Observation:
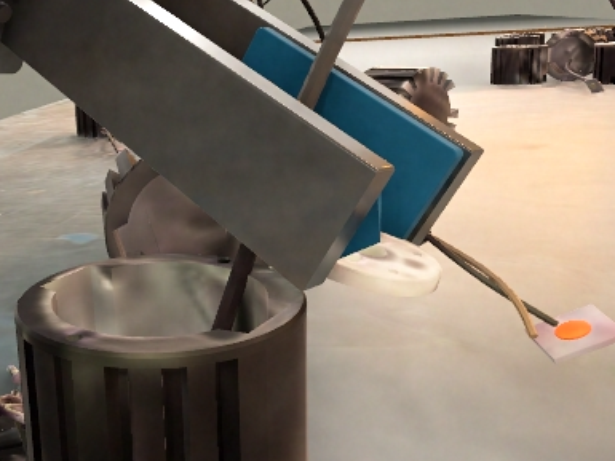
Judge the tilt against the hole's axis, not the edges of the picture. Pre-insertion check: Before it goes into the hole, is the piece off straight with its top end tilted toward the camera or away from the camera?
Its top end is tilted 4° toward the camera.

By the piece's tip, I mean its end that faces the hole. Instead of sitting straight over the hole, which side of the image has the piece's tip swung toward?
Left

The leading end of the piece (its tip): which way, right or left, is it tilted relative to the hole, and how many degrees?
Left, 14°

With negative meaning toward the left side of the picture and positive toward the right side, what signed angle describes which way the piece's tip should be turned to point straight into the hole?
+14°

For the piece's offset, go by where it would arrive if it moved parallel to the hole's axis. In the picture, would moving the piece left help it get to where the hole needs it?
Yes
